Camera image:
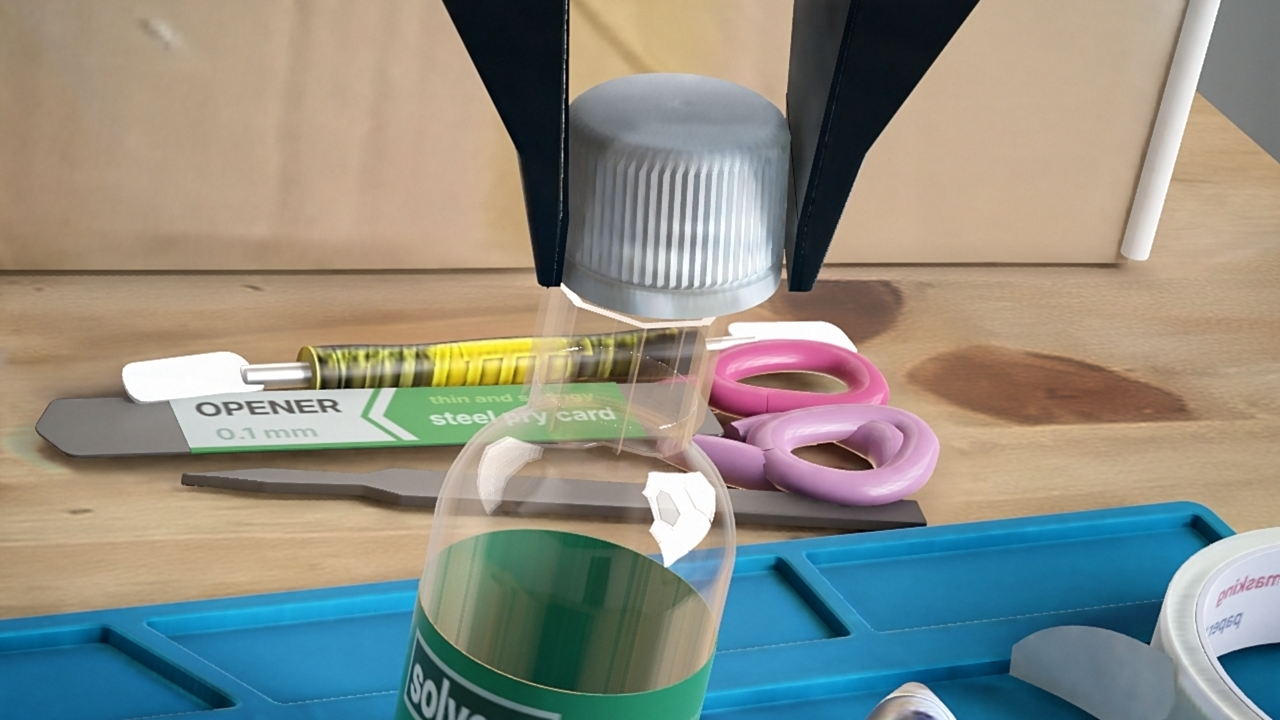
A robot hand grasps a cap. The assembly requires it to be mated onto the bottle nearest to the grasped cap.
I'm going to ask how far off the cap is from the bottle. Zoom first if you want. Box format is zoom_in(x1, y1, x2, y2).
zoom_in(470, 30, 890, 450)
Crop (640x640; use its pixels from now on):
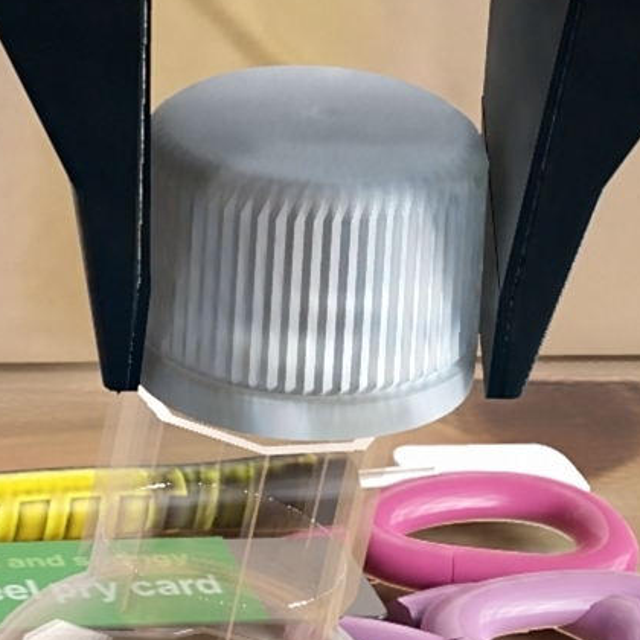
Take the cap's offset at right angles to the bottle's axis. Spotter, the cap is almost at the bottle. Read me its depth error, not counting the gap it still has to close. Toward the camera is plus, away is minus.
+4.6 mm
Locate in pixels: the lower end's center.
(301, 365)
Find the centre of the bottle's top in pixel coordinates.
(257, 387)
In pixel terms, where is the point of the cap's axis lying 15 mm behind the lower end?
(310, 214)
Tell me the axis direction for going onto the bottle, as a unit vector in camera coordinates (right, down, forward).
[-0.19, 0.87, 0.45]
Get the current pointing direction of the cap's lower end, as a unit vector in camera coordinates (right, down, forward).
[-0.05, 0.89, 0.45]
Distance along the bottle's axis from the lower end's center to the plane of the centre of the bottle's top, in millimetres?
5.4 mm
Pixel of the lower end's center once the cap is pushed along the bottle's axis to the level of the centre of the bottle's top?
(290, 417)
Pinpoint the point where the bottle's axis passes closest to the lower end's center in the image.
(268, 335)
